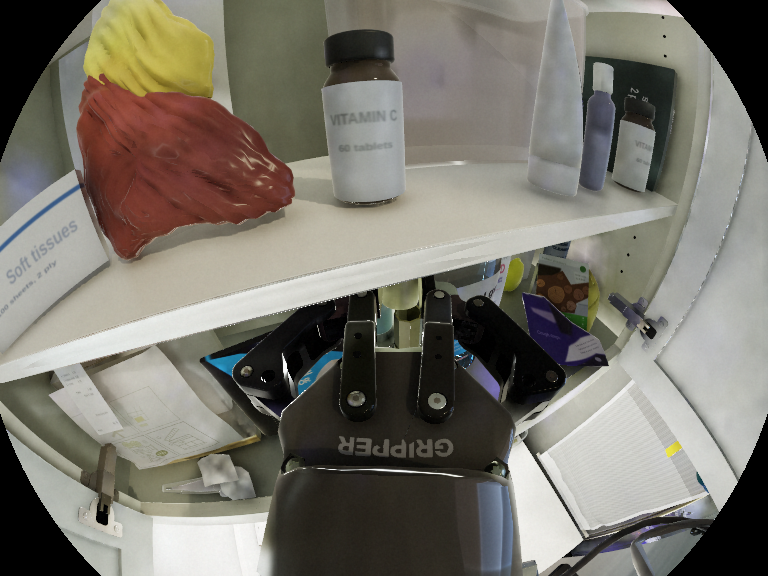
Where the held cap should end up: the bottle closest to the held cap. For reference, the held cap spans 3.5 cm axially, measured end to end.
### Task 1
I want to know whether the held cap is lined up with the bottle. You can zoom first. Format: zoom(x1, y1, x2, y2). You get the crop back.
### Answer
zoom(340, 260, 440, 360)
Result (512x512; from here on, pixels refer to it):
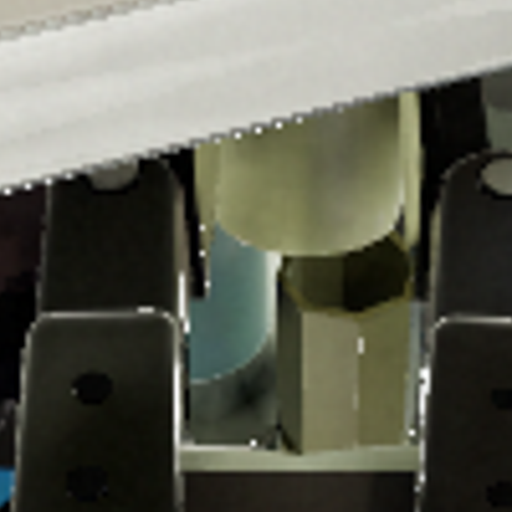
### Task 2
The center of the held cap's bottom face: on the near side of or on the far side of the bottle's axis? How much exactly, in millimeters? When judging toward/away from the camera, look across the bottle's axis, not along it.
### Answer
2 mm to the near side
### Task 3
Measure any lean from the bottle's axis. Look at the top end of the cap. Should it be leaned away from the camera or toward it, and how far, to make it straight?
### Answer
Toward the camera, 12 degrees
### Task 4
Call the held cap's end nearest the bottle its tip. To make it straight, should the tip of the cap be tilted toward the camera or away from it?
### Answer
The tip should be tilted 12° away from the camera.
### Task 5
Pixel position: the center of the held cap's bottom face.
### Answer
(307, 213)
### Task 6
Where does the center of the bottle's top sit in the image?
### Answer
(349, 269)
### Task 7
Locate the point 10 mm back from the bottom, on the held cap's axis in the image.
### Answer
(308, 144)
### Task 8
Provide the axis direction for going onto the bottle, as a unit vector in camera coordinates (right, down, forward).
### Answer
[0.05, 0.80, 0.60]
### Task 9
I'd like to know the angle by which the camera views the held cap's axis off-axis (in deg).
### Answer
62
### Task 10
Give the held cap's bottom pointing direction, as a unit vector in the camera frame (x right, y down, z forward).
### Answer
[0.01, 0.90, 0.43]
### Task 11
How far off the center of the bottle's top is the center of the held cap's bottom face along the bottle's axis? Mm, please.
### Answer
12 mm
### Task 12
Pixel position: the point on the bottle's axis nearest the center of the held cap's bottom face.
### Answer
(350, 203)
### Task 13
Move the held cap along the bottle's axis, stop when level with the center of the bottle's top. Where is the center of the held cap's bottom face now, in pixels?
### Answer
(308, 278)
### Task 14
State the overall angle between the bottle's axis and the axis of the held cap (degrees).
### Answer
12
